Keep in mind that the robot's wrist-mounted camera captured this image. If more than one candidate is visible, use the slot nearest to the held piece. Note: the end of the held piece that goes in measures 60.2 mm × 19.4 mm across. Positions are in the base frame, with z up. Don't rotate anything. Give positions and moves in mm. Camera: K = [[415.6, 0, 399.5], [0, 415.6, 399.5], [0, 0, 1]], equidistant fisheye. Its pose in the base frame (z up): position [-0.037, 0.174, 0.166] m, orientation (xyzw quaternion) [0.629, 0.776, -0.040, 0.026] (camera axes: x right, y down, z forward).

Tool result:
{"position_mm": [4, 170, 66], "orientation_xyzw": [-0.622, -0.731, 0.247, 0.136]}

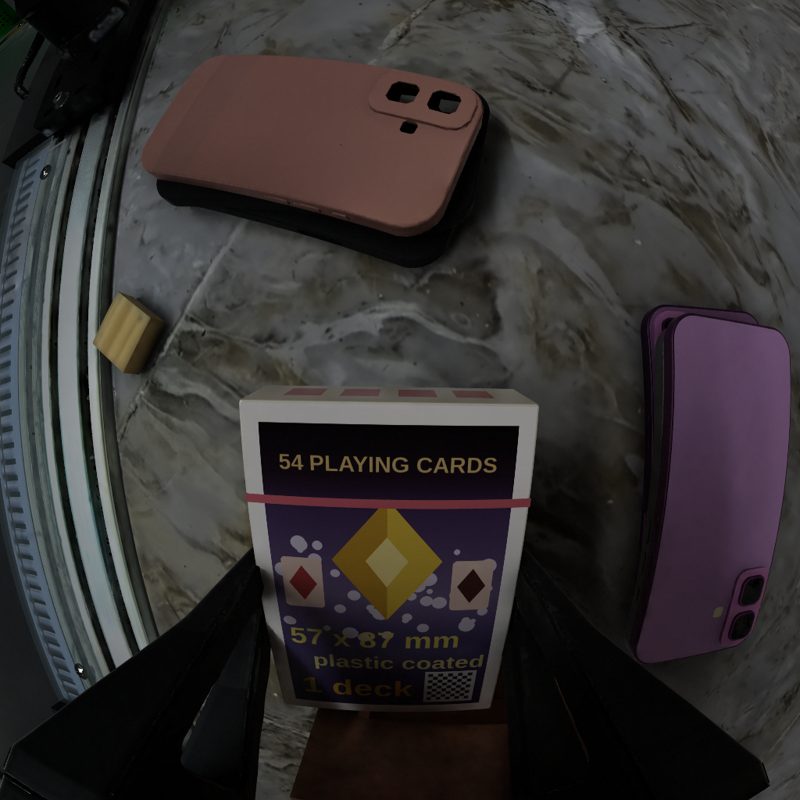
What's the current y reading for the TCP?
170
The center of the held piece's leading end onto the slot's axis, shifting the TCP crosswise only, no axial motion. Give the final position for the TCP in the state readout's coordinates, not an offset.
[-2, 194, 63]
